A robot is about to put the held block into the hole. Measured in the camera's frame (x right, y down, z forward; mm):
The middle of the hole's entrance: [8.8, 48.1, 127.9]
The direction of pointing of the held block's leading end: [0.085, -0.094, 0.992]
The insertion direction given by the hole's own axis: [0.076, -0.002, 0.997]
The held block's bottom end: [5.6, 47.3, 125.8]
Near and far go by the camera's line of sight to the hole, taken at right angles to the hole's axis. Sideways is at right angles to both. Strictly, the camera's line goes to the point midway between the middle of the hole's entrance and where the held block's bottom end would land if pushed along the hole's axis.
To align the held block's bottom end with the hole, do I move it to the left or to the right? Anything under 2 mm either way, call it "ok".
Right
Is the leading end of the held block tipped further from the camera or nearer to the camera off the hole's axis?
Nearer
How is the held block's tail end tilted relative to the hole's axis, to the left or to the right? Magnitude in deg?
0°
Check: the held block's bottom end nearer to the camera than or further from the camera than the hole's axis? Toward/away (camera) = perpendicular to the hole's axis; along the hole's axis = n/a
Nearer
